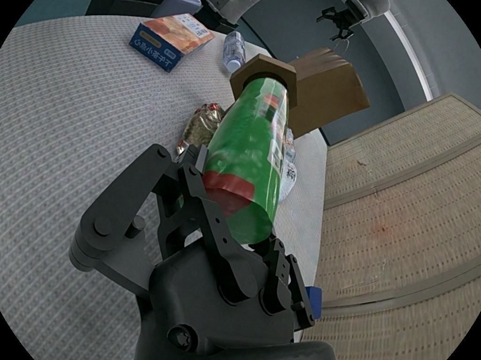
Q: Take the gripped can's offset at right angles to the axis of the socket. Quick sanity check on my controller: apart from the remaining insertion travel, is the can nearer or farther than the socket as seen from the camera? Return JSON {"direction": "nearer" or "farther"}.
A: {"direction": "nearer"}
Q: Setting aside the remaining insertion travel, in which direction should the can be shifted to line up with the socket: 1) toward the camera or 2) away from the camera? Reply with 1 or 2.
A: 2
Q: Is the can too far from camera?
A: No
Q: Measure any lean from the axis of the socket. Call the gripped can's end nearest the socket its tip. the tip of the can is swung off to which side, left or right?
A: right
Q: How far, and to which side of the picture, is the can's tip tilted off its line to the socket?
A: 8° to the right
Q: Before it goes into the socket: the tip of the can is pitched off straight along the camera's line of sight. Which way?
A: Away from the lens
